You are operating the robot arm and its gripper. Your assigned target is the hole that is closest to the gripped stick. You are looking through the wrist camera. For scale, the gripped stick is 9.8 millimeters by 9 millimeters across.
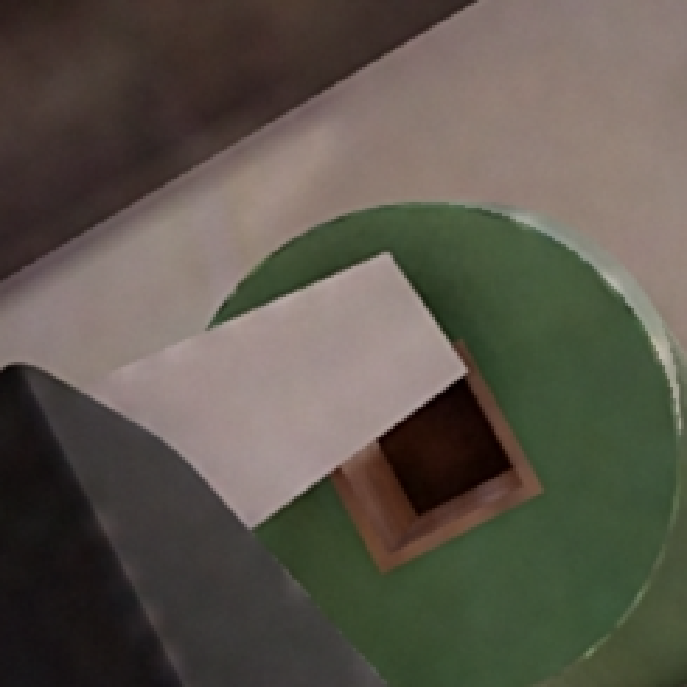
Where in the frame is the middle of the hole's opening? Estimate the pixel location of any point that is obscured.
(421, 457)
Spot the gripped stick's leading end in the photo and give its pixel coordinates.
(366, 352)
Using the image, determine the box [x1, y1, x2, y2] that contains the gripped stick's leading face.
[268, 252, 468, 451]
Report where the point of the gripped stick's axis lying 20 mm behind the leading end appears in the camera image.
(268, 410)
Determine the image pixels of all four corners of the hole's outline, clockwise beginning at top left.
(321, 429), (455, 358), (523, 485), (388, 555)
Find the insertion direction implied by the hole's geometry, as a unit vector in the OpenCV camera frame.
[0.20, -0.02, 0.98]
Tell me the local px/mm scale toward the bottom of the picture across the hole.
14.8
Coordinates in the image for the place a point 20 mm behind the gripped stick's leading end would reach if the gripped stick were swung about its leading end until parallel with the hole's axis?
(317, 377)
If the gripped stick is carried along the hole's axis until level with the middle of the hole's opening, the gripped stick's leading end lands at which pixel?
(385, 343)
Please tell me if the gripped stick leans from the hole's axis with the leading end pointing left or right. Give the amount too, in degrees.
8° right
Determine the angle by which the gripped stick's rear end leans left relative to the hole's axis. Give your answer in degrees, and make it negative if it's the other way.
8
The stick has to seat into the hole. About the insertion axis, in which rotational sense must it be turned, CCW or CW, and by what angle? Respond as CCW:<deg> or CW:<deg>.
CW:6
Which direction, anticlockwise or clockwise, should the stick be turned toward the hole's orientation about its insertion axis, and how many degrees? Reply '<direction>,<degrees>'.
clockwise,6
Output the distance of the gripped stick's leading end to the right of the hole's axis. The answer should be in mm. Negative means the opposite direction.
-2.5
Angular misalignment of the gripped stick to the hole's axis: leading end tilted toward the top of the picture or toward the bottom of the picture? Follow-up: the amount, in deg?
5° up
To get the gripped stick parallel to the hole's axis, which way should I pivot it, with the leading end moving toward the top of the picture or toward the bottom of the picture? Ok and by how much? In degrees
5° down
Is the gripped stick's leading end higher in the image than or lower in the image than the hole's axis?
higher
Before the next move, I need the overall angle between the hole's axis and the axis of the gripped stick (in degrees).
10
